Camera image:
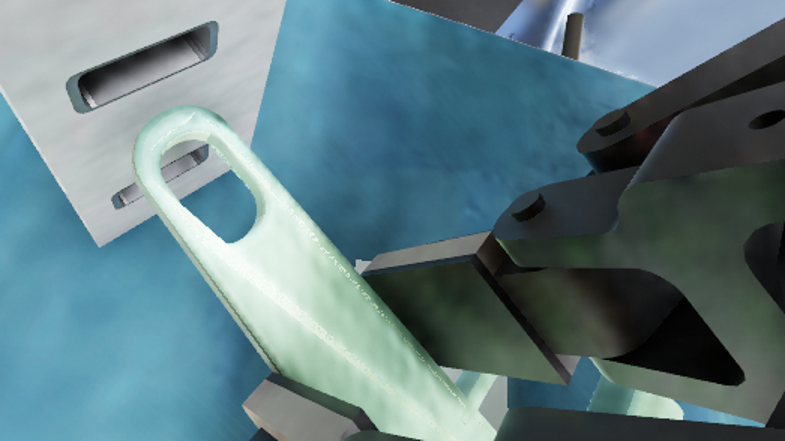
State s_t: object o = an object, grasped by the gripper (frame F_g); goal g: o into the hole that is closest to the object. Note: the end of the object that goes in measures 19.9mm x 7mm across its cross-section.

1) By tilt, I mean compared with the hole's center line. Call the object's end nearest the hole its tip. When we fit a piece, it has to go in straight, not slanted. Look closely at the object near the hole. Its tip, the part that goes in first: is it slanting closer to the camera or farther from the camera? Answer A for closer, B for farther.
A
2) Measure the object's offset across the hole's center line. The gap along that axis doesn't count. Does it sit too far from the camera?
Yes.
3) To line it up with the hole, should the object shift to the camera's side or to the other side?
the camera's side
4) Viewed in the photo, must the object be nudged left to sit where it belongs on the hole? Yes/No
No
